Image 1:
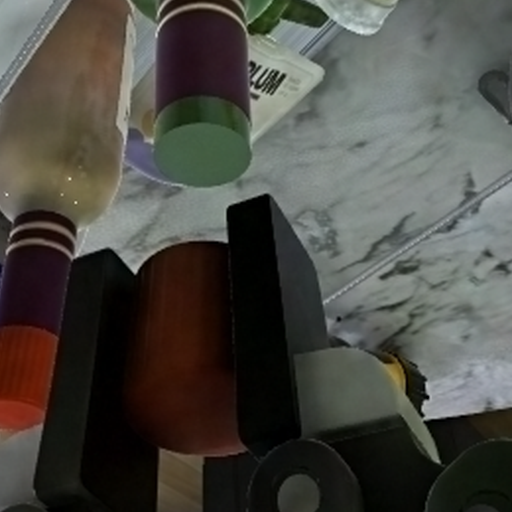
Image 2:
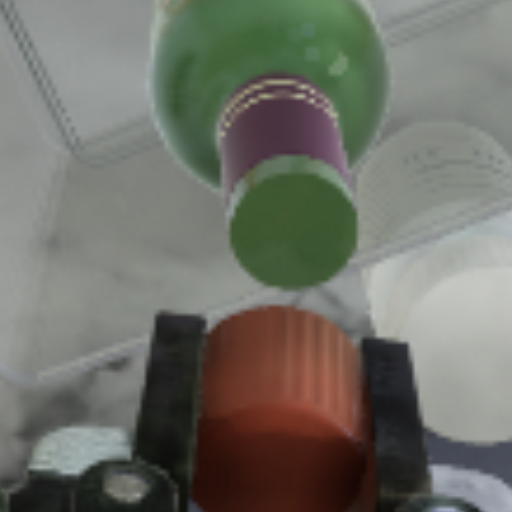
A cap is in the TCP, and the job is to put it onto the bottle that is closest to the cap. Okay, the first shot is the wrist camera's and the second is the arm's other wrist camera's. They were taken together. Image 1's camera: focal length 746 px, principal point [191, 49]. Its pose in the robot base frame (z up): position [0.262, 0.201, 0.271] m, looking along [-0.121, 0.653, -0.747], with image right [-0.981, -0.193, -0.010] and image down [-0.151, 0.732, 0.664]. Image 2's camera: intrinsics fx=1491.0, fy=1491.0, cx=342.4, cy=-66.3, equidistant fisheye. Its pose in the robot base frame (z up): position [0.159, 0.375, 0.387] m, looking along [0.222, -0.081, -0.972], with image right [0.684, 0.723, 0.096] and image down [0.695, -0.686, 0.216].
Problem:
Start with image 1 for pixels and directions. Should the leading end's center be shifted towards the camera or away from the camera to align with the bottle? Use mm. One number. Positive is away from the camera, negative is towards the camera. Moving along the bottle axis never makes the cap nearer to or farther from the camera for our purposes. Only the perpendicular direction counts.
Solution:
8

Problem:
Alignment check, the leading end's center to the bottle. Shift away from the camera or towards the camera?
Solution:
away

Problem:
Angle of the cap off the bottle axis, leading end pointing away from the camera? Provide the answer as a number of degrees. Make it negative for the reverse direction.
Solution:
8
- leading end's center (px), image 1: [205, 288]
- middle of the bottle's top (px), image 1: [202, 156]
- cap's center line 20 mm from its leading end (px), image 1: [204, 403]
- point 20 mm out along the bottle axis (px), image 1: [202, 239]
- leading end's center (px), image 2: [275, 375]
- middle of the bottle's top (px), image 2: [294, 232]
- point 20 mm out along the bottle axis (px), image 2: [303, 287]
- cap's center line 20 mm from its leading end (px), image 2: [274, 467]
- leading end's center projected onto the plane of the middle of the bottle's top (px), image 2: [263, 268]
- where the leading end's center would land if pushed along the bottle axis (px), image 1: [204, 131]
